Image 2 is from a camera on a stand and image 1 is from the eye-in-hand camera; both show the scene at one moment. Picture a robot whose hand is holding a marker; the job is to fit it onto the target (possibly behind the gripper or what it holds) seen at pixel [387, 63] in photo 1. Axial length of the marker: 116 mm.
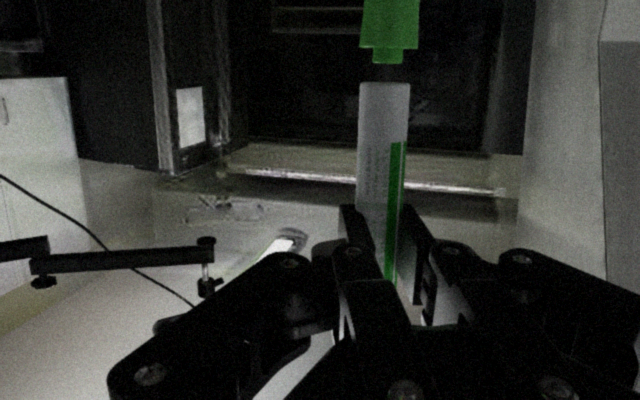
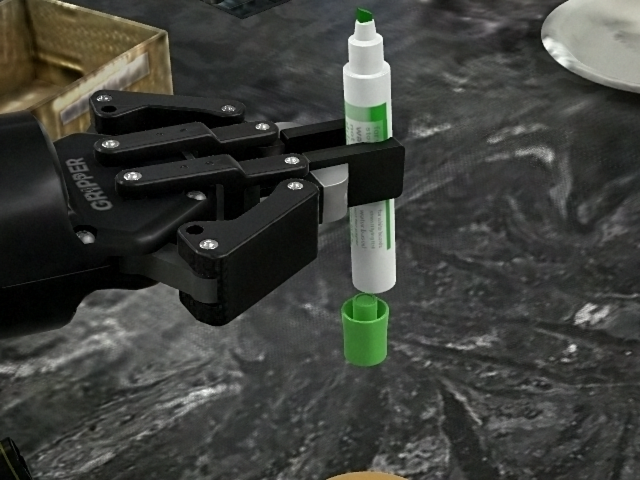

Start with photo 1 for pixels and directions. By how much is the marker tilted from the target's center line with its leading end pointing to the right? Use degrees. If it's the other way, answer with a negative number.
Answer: -1
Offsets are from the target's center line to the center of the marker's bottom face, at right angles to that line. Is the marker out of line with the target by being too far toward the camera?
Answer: No
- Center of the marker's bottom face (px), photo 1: (385, 82)
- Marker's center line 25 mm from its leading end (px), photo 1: (381, 155)
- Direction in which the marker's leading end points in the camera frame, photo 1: [0.01, -0.96, -0.29]
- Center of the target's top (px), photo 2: (364, 298)
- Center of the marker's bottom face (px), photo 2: (374, 282)
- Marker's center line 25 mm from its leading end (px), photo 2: (372, 227)
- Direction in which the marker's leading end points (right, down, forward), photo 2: [0.05, 0.84, 0.54]
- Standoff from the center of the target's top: 6.3 mm
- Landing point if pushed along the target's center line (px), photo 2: (374, 295)
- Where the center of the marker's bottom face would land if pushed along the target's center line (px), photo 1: (386, 63)
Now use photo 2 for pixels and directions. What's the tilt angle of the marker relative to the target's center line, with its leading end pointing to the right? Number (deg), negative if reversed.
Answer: 1
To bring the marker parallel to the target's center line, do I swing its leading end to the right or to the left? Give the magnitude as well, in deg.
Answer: Left, 1°
